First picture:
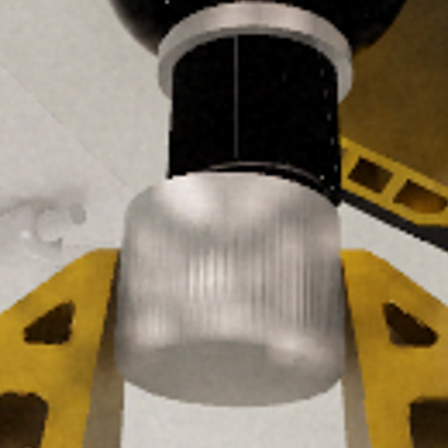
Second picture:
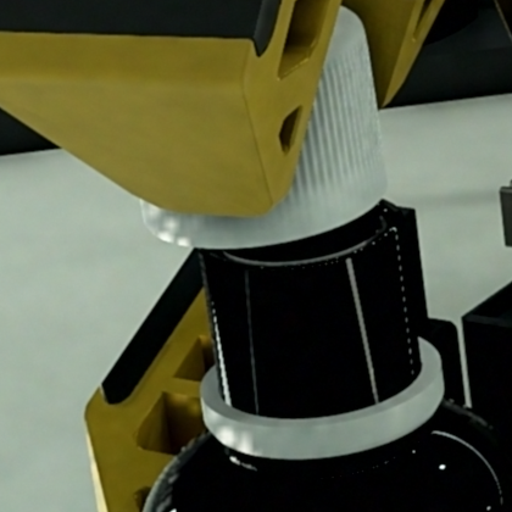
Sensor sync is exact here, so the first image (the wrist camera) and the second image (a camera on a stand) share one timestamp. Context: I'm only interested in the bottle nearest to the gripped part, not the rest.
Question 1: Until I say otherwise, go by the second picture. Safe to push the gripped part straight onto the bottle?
Not yet. Move the gripped part 3.4 mm to the right and 1.4 mm further from the camera. Then guide it straight on.
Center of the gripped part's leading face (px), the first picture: (231, 220)
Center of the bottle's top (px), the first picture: (253, 196)
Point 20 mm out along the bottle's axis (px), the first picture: (252, 350)
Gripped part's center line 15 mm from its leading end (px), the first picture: (229, 338)
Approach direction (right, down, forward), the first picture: [0.04, -0.81, 0.58]
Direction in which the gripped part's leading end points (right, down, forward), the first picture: [0.04, -0.80, 0.60]
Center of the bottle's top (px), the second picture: (300, 230)
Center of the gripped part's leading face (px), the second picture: (265, 201)
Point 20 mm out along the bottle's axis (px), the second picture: (277, 61)
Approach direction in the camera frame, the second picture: [0.15, 0.91, 0.39]
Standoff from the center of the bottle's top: 4.5 mm
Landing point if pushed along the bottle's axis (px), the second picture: (270, 238)
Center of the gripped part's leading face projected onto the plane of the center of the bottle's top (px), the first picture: (232, 188)
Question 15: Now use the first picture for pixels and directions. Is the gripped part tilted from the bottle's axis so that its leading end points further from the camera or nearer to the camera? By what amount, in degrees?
Further, 1°
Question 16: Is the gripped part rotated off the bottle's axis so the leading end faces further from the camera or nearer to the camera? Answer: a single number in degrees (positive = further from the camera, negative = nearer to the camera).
1
